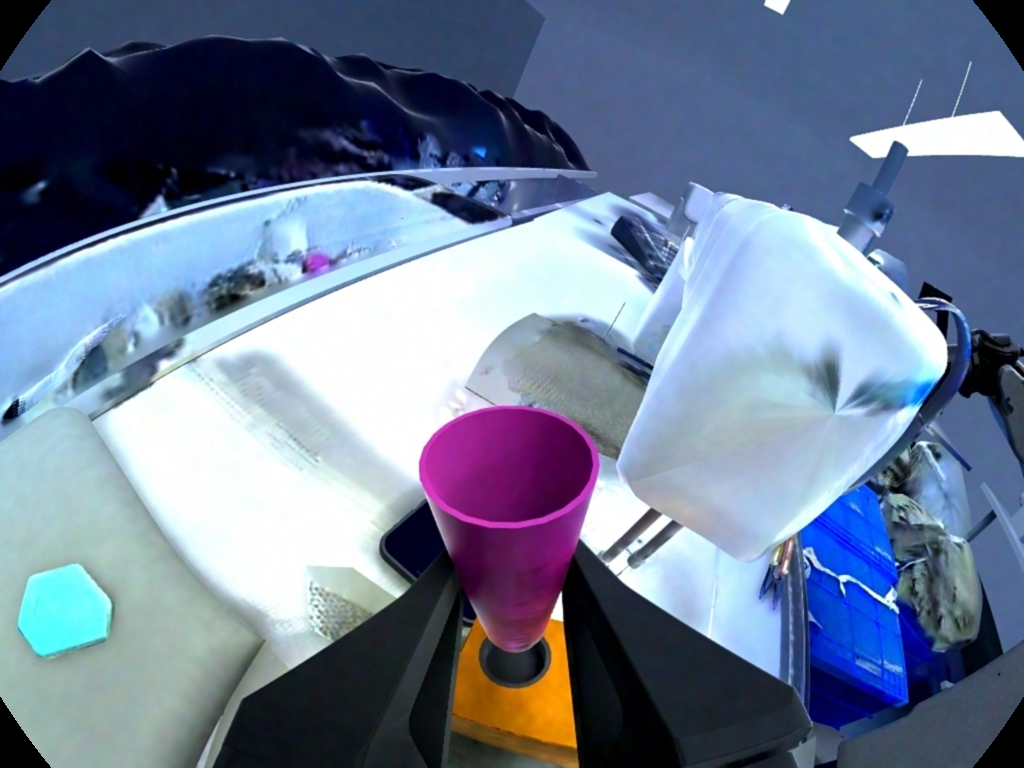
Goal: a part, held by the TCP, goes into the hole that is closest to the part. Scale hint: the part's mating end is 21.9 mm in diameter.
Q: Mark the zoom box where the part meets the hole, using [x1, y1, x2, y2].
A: [380, 430, 650, 700]
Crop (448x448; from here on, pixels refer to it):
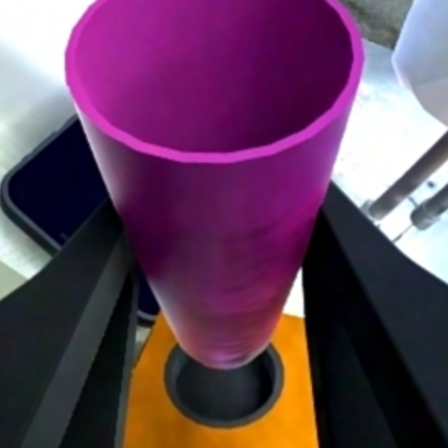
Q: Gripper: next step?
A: It's lined up and straight, so slide it straight in.
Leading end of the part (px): [224, 334]
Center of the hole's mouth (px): [224, 374]
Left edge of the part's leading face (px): [182, 333]
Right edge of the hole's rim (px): [276, 375]
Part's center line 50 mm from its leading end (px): [221, 207]
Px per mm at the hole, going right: 4.1
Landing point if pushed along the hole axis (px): [223, 376]
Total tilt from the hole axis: 1°
